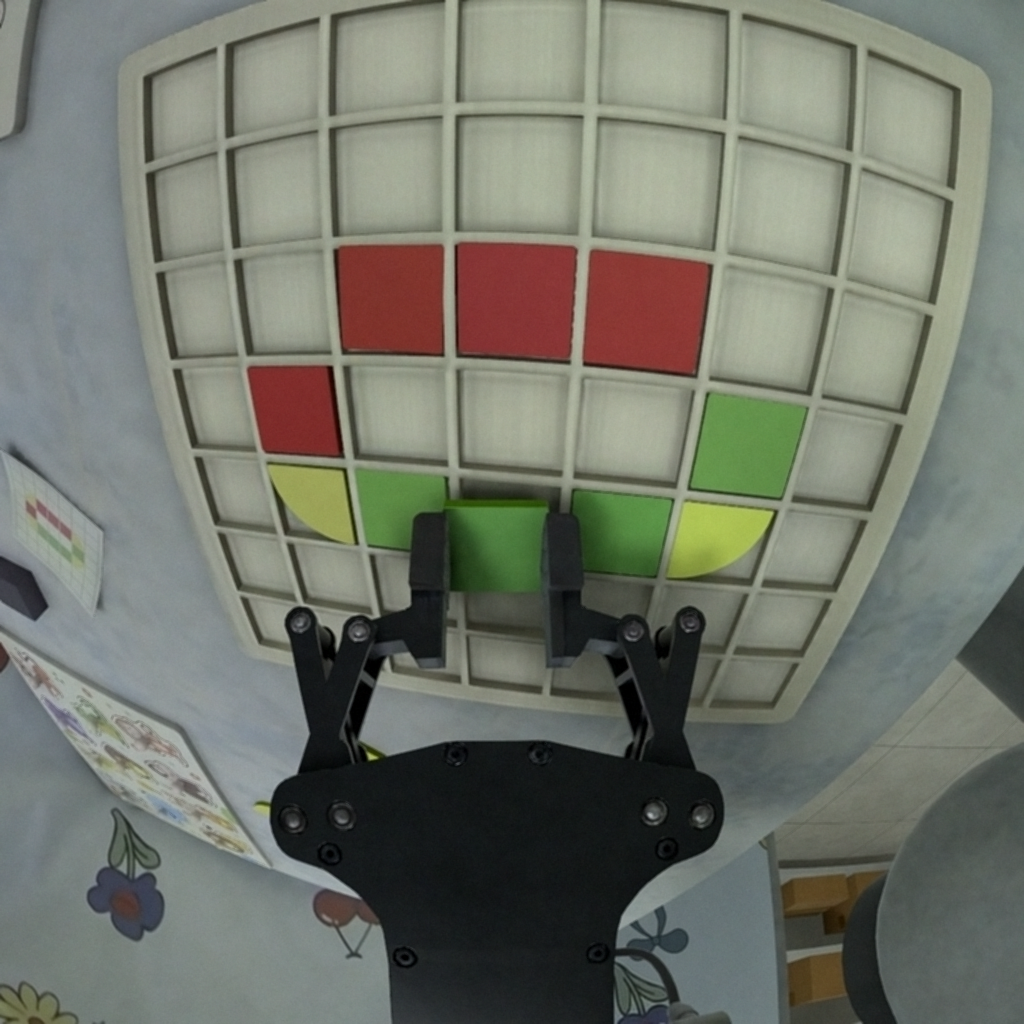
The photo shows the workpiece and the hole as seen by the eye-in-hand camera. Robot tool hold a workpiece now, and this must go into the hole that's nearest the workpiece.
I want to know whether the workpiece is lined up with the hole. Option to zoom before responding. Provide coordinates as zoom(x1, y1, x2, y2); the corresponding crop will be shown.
zoom(380, 430, 590, 640)
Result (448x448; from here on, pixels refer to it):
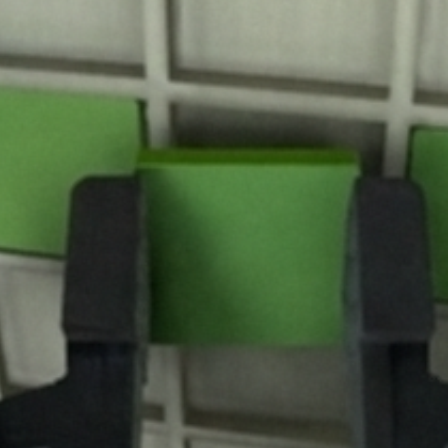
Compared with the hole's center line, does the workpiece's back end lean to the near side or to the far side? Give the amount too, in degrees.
Near side, 5.0 deg
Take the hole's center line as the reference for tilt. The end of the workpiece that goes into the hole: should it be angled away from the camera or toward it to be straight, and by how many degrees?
Toward the camera, 5.0°
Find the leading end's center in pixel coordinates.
(245, 243)
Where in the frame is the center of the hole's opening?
(274, 203)
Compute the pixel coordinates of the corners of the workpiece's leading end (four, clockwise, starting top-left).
(133, 148), (359, 149), (346, 327), (142, 327)
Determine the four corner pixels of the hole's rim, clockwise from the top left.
(168, 101), (388, 121), (372, 296), (174, 274)
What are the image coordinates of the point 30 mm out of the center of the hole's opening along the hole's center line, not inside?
(232, 363)
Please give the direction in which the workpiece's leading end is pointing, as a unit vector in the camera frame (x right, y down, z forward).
[-0.04, -0.51, 0.86]
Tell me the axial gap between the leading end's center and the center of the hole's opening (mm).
9 mm
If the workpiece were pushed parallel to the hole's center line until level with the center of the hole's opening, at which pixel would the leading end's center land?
(257, 200)
